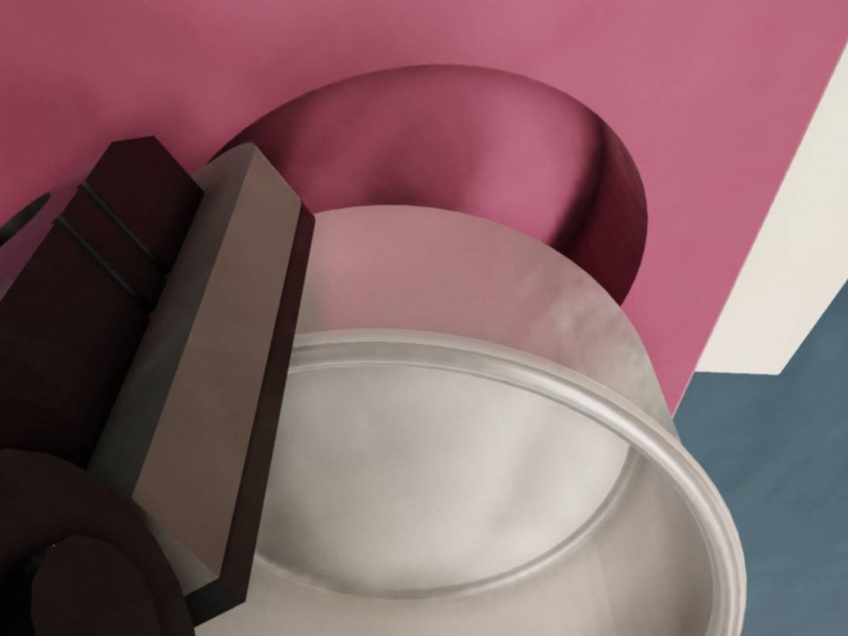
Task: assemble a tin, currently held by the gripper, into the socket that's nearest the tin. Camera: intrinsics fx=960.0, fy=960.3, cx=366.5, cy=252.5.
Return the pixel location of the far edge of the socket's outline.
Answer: [439, 425]

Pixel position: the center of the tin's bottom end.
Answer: [394, 425]

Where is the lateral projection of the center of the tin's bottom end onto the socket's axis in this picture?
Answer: [438, 393]

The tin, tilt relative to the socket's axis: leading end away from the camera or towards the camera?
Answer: away

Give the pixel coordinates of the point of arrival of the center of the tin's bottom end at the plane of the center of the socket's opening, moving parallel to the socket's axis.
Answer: [369, 310]

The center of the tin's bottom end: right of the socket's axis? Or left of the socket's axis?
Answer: left

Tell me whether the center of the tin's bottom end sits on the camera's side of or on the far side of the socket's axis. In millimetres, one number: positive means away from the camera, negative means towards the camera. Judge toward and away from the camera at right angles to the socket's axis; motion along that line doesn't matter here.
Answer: 3

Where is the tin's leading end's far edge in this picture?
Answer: [429, 597]

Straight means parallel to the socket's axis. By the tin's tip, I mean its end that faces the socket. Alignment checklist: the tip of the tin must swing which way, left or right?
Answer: left

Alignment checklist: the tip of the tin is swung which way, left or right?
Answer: right

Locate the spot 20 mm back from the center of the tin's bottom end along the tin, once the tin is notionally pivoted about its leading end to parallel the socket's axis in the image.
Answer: [438, 633]

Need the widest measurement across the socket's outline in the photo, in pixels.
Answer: 496 px

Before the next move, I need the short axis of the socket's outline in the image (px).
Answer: 359 px

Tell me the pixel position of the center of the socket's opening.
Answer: [408, 279]
